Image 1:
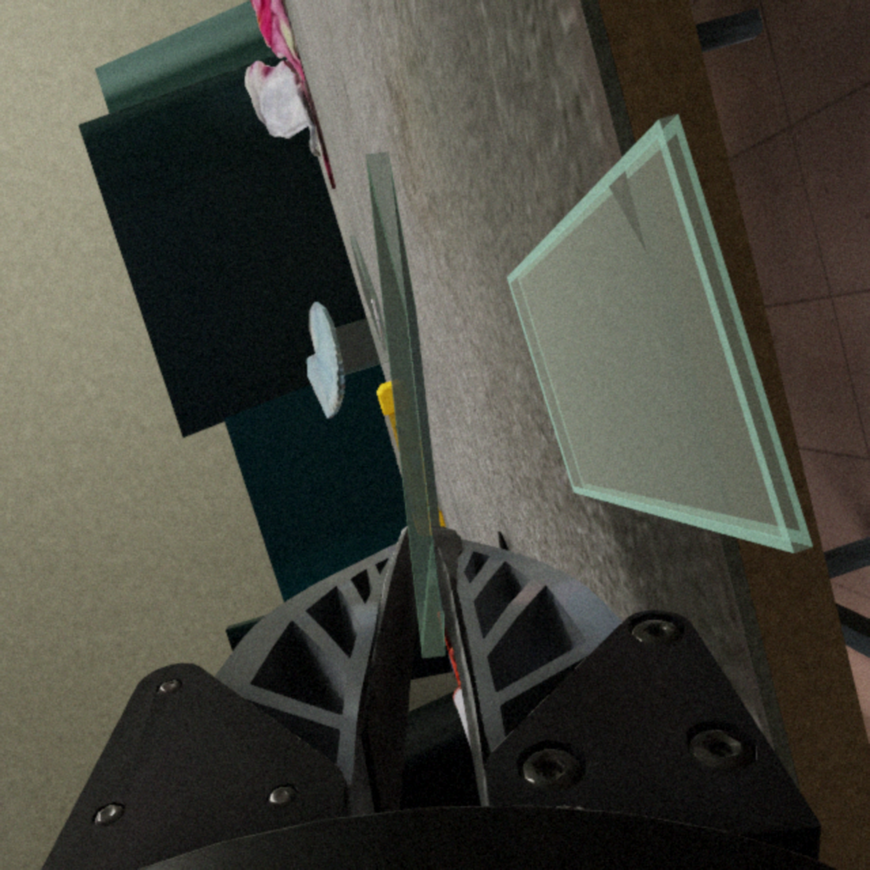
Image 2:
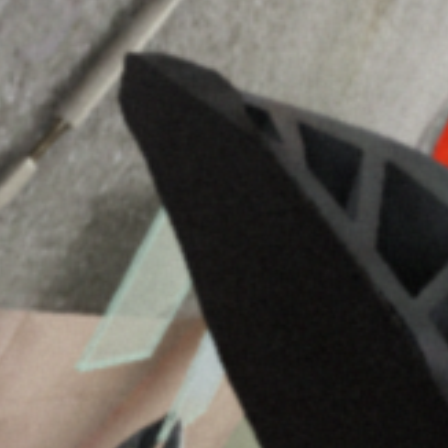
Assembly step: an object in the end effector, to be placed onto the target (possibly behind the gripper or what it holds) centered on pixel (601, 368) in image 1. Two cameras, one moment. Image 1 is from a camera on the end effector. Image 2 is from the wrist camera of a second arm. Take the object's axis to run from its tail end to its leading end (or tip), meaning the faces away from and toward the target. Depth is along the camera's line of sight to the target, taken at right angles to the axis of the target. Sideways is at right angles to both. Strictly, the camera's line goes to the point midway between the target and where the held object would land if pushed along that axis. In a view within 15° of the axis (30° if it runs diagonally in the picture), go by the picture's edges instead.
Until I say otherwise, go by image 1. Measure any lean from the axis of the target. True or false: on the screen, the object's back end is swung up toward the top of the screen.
True
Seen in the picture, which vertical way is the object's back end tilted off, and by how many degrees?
Up, 11°
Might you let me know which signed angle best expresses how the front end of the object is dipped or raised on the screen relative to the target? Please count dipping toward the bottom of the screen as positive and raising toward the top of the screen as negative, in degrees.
+11°
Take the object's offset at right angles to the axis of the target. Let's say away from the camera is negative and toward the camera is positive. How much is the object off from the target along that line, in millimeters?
+6.6 mm
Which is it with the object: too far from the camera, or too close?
Too close to the camera, 6.6 mm.
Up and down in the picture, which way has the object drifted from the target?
Up
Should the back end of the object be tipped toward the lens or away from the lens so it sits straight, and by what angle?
Toward the lens, 6°
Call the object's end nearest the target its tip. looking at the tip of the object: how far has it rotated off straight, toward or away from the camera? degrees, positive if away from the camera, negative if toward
-6°
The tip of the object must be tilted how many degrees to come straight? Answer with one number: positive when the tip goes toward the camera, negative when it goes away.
-6°
